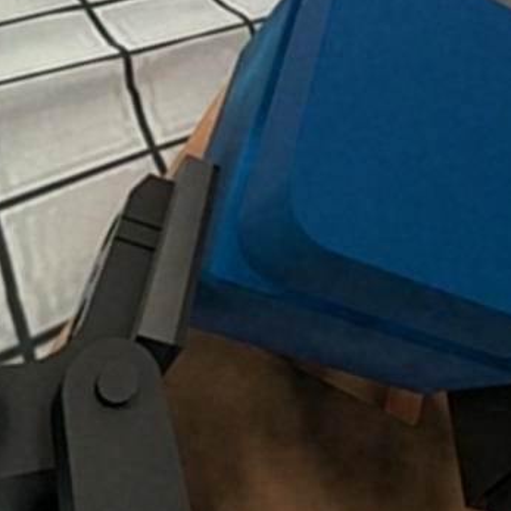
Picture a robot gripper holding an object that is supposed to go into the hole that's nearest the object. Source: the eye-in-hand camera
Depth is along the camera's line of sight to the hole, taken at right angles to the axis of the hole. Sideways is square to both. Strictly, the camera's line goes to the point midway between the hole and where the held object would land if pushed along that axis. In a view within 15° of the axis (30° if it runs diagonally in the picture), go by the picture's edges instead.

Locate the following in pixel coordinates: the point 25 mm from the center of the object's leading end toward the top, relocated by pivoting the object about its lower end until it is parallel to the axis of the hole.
(364, 153)

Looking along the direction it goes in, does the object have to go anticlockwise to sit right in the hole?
No

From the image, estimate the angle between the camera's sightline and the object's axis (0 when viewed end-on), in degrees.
31°

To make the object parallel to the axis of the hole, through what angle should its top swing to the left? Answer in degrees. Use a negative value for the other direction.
12

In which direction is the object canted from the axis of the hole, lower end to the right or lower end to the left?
Left

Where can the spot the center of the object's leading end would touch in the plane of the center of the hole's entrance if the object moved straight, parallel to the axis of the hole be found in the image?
(305, 235)

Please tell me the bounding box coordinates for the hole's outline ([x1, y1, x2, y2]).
[152, 87, 462, 427]

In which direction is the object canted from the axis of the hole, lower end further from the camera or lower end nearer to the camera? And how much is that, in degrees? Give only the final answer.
Further, 3°

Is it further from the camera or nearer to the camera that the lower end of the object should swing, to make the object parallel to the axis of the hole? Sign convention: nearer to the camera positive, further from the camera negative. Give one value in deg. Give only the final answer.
3

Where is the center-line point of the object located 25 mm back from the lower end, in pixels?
(378, 174)

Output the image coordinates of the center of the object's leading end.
(325, 207)

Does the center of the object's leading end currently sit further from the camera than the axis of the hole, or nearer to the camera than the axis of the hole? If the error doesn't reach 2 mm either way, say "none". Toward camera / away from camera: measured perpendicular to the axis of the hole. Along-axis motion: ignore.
Nearer

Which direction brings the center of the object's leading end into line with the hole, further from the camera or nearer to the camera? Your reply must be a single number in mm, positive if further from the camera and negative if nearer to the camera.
6

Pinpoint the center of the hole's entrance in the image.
(332, 231)

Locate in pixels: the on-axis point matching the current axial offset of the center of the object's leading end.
(354, 203)
